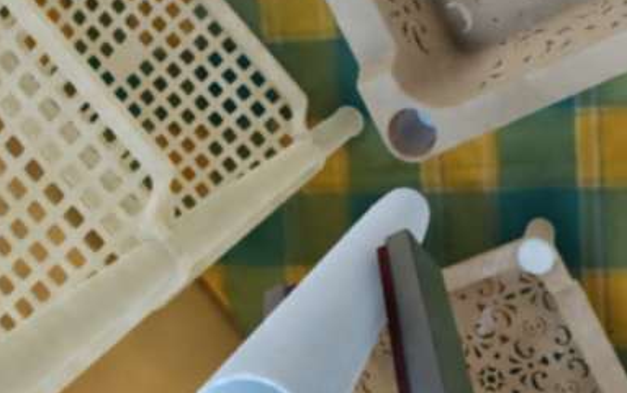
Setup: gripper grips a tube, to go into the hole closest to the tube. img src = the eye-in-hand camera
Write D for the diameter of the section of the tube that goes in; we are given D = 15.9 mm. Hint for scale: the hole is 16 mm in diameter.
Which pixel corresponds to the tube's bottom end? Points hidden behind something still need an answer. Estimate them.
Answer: (404, 212)
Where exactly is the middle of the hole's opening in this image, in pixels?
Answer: (411, 132)
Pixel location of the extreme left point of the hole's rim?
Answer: (387, 131)
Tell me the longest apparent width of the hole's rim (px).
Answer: 51
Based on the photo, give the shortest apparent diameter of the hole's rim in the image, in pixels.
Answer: 47
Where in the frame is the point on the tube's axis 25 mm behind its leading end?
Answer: (389, 235)
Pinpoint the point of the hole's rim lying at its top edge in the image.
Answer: (411, 107)
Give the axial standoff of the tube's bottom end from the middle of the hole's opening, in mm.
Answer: 16.8
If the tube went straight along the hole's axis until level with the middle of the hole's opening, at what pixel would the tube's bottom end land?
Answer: (418, 192)
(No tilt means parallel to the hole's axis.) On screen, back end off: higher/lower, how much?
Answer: Higher, 9°
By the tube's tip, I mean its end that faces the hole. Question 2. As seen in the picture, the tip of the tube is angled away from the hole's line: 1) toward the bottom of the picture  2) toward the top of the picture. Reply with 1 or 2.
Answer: 1
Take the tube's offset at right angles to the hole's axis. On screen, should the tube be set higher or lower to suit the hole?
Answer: higher
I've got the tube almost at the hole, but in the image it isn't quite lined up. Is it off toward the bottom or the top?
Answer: bottom
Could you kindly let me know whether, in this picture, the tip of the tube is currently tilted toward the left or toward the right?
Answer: The tip is tilted toward the left.
